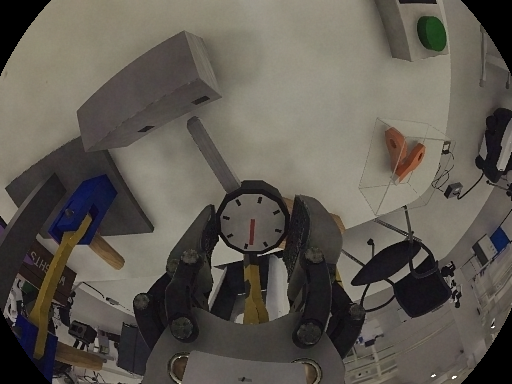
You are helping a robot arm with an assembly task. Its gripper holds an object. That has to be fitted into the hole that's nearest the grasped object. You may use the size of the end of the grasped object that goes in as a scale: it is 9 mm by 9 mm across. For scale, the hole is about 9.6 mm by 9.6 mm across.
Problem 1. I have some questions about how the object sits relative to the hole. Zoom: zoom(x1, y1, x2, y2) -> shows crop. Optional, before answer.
zoom(150, 80, 250, 180)
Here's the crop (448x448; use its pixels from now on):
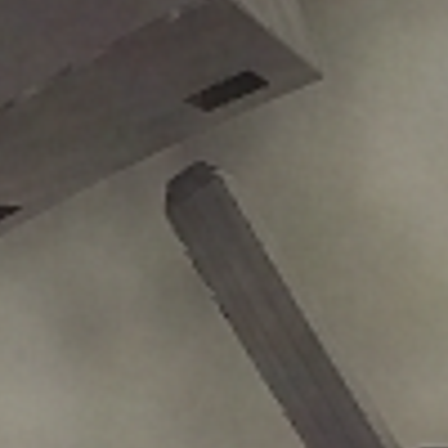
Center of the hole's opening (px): [227, 91]
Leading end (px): [187, 172]
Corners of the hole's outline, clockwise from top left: [180, 100], [248, 69], [271, 84], [207, 112]
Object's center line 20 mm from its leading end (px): [262, 297]
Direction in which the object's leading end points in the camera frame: [-0.50, -0.83, -0.25]
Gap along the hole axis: 8.0 mm
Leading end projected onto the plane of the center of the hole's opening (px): [169, 119]
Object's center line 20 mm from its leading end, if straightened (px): [236, 310]
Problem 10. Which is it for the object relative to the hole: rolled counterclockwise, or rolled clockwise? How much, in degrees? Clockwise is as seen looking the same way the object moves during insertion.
Unclear from this view: probably between 29° clockwise and 3° counterclockwise. A closer look or another angle would help.
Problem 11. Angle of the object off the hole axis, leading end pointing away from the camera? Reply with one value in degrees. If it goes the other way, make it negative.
0
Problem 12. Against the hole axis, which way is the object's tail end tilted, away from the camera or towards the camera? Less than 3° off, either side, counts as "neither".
neither
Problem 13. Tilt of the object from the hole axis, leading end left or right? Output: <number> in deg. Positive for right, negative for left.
-11
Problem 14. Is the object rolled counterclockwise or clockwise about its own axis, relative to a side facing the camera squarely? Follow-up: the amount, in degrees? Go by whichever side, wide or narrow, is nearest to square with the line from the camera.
Unclear from this view: probably between 2° counterclockwise and 34° counterclockwise. A closer look or another angle would help.
